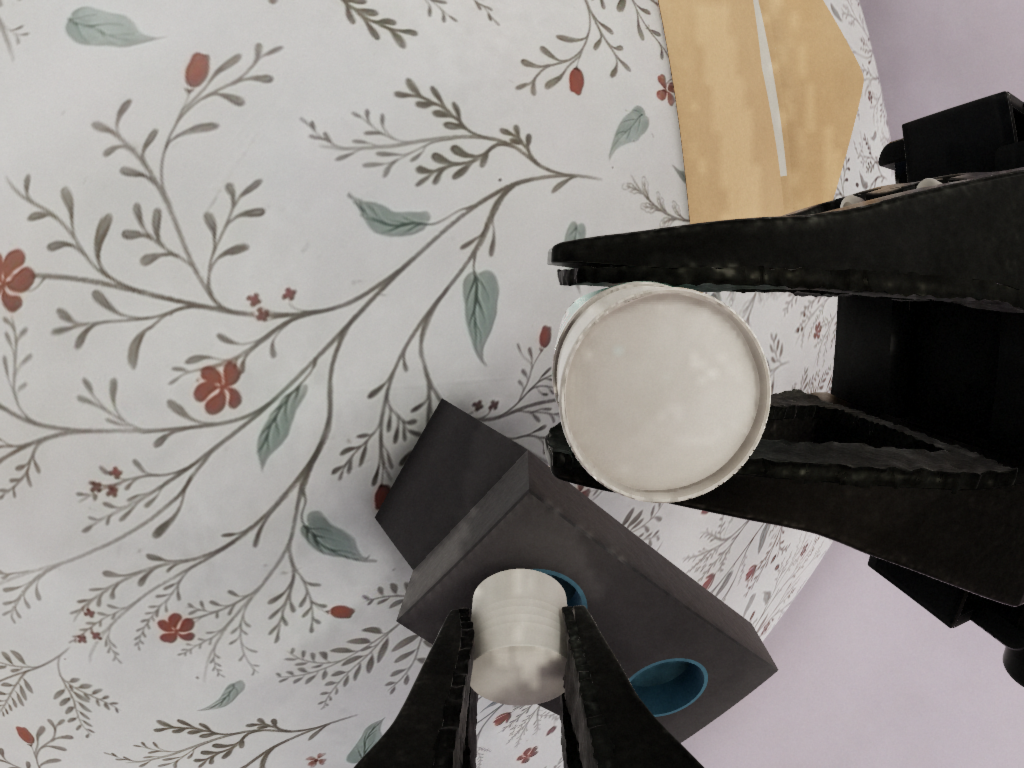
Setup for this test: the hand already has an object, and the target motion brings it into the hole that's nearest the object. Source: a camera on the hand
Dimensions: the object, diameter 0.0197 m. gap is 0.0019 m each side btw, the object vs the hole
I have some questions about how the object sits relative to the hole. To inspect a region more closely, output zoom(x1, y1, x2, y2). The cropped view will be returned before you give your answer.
zoom(380, 390, 710, 720)
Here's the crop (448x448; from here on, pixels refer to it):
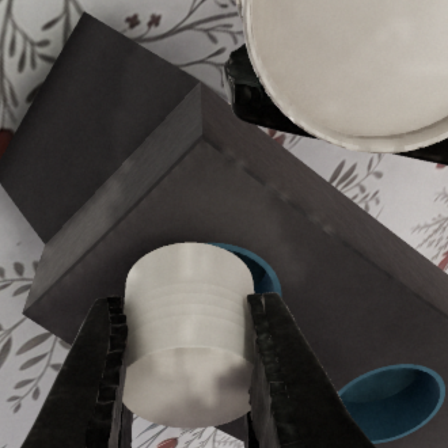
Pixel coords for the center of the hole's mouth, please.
(209, 300)
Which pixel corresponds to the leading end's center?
(189, 288)
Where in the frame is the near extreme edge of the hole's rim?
(208, 248)
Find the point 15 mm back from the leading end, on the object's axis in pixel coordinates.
(190, 361)
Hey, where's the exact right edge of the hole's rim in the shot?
(275, 298)
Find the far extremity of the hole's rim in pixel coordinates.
(209, 347)
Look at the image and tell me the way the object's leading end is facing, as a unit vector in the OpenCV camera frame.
[0.00, -0.35, 0.94]
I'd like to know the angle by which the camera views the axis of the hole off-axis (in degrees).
39
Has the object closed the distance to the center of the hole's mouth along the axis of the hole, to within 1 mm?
No
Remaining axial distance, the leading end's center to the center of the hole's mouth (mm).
11 mm
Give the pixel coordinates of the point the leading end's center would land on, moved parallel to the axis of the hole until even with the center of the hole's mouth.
(189, 247)
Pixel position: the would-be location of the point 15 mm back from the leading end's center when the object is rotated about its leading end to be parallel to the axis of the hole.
(189, 352)
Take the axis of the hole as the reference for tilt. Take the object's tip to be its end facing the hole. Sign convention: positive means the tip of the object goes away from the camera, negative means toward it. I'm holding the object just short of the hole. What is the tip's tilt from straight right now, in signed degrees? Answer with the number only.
-7
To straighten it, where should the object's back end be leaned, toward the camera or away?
It should be leaned toward the camera.
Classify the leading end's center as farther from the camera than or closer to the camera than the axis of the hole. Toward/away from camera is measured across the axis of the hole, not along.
Closer
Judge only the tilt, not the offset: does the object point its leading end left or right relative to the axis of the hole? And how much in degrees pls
1 deg left
